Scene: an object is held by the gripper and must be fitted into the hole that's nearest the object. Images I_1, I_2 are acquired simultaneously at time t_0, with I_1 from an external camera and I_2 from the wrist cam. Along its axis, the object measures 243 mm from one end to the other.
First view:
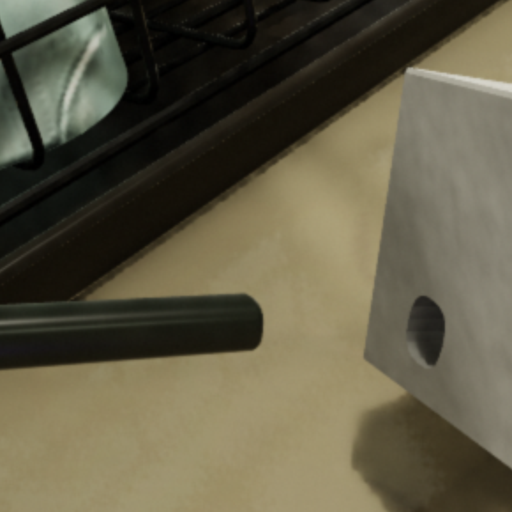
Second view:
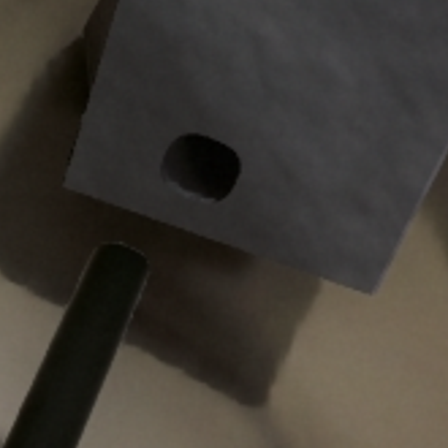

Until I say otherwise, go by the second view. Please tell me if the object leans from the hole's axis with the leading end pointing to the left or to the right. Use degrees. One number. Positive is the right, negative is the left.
-1

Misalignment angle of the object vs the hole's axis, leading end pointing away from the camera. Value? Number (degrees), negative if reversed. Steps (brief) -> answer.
If it were straight, the object would be seen about 38° from end-on
It's seen about 41° from end-on
Its tail end leans 41 - 38 = 3° further from the camera, so its leading end points nearer to the camera
Answer: -3

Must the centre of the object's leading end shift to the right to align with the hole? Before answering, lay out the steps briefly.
Leading end at (121, 262), hole at (200, 168)
Gap along the axis ≈ 26.2 mm
Pushed straight in, it lands at (171, 156)
Its miss has a component of 31.2 px to the left
Scale that way ≈ 7.42 px/mm
Offset = 31.2 / 7.42 = 4.2 mm
Answer: yes

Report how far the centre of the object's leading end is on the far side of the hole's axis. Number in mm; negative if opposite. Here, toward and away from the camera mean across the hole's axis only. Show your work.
The second view: leading end at (121, 262), hole at (200, 168)
The first view: leading end at (256, 321), hole at (425, 332)
Let g be the gap along the axis, d the offset away from the second view's camera, and s the offset to the right in the second view
s ≈ -4.2 mm
In the second view it looks 14.3 mm out along the axis: 0.55 g + 0.83 d + 0.01 s = 14.3
In the first view it looks 24.1 mm out along the axis: 0.84 g + 0.21 d - 0.5 s = 24.1
Solving: g = 26.2 mm, d = -0.1 mm
Answer: -0.1

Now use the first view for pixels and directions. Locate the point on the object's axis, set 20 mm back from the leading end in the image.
(116, 330)

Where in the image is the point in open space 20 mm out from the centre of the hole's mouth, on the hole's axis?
(307, 333)

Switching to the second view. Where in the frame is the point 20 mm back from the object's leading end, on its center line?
(76, 363)

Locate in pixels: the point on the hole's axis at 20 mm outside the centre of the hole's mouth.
(164, 249)

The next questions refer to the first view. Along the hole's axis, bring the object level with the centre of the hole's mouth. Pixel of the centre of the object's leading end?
(411, 320)

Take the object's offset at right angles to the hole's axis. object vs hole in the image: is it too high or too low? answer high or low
high

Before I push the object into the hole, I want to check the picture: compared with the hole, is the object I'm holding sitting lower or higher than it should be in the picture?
higher

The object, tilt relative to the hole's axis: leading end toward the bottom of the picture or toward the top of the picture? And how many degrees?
3 degrees up

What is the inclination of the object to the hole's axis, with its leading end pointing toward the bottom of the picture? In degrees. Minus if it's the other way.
-3
